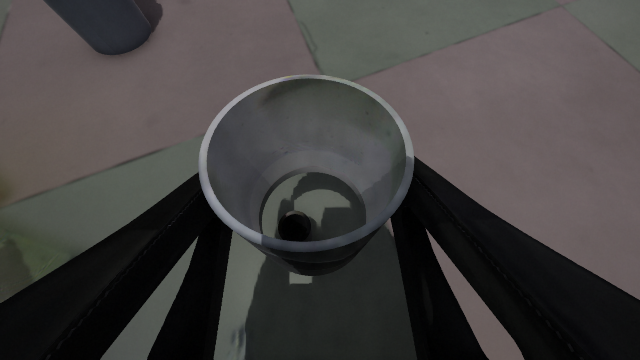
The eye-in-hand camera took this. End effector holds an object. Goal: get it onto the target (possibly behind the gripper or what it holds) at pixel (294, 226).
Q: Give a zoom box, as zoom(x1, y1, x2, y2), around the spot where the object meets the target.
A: zoom(220, 120, 410, 310)
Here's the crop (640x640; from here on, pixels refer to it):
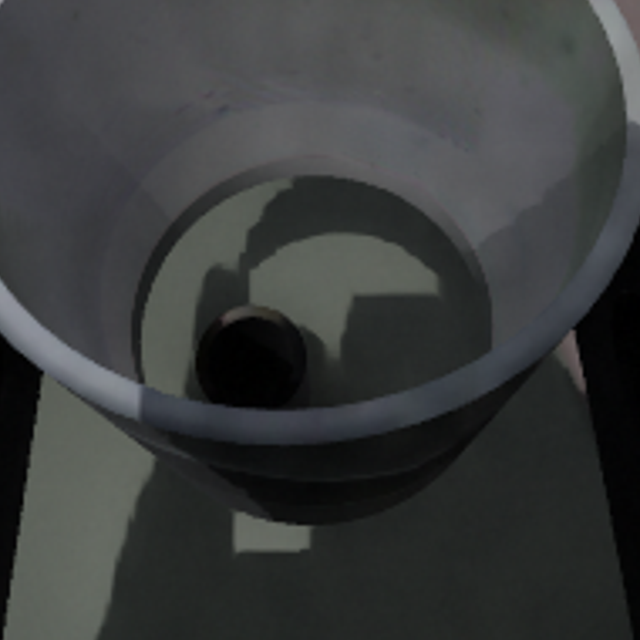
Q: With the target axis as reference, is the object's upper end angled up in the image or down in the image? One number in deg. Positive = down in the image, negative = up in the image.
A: -6
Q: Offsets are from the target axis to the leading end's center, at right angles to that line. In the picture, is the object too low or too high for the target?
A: It's too high in the picture.
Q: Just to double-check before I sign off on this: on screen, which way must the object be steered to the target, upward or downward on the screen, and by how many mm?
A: Downward, 2.6 mm
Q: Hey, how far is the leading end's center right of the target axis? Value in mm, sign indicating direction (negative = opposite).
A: 10.5
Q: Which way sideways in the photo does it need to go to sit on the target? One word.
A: left
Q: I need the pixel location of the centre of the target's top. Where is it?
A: x=250, y=358
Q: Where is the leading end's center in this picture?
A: x=313, y=324
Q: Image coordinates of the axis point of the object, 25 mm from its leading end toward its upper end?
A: x=307, y=254
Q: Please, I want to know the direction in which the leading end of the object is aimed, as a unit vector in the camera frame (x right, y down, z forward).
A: [0.00, 0.47, 0.88]
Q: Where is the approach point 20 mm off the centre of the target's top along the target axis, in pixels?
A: x=235, y=333
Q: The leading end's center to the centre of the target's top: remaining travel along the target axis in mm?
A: Unclear when looking along the axis: roughly 8 to 21 mm. A look from the side would help.
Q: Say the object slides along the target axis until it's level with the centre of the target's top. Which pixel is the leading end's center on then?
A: x=315, y=342
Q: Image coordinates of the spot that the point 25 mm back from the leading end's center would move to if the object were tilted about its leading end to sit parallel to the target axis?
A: x=309, y=276
